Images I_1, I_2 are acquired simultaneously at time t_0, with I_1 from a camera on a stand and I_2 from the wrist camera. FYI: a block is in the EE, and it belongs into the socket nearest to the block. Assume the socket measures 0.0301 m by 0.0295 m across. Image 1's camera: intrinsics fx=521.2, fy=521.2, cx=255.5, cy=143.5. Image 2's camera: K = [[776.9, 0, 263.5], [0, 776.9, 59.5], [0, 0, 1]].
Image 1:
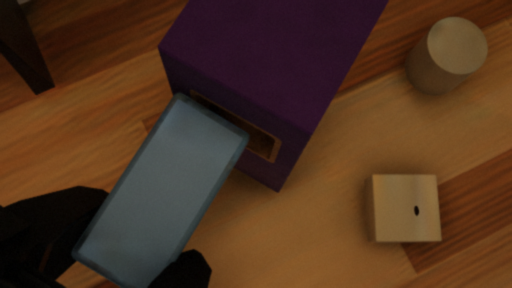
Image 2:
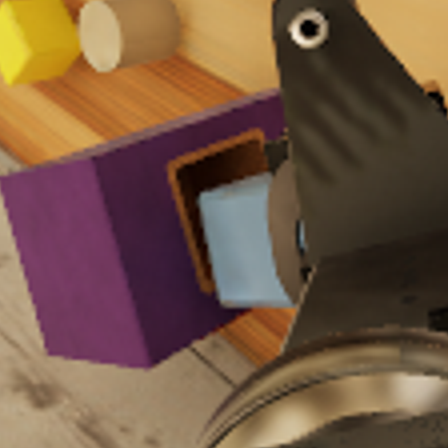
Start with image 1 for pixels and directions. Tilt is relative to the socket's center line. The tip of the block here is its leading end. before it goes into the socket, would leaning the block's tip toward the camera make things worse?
yes
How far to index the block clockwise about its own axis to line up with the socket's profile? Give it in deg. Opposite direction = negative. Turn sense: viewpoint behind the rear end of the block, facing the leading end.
-5.6
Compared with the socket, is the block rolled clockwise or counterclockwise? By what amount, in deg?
Clockwise, 5.6°
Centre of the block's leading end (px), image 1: x=213, y=120
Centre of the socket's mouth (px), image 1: x=234, y=129
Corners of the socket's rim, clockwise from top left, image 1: x=195, y=93, x=275, y=139, x=269, y=160, x=200, y=120
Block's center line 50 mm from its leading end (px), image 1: x=133, y=248
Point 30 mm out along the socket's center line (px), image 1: x=188, y=204
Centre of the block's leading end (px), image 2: x=243, y=236
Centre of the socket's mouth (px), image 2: x=234, y=206
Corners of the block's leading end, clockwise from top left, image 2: x=193, y=193, x=268, y=171, x=289, y=274, x=216, y=308
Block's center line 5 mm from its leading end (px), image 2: x=257, y=235
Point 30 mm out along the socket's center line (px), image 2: x=319, y=198
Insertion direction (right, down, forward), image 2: [-0.68, 0.20, 0.71]
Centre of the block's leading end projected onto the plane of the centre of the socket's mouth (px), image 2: x=240, y=236
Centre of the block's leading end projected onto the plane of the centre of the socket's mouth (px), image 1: x=215, y=117
